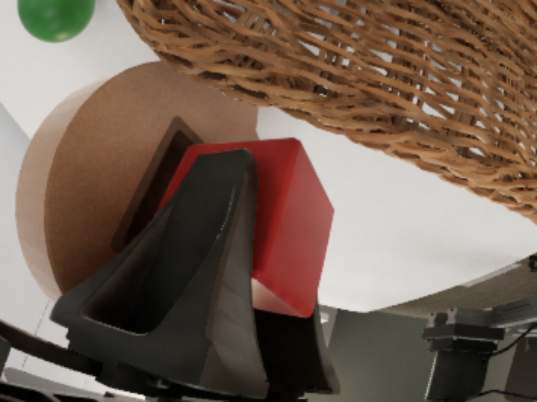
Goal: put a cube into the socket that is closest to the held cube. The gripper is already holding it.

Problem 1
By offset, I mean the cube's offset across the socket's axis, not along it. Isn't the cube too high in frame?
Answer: No
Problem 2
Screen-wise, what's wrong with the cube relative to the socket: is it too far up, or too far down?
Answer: It's too far down on the screen.
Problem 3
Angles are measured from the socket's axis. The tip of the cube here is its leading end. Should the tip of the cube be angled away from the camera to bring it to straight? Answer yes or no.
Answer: yes
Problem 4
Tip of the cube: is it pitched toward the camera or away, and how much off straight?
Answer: Toward, 4°
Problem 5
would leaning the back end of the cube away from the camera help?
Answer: no
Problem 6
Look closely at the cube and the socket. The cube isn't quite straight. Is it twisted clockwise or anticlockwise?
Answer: clockwise
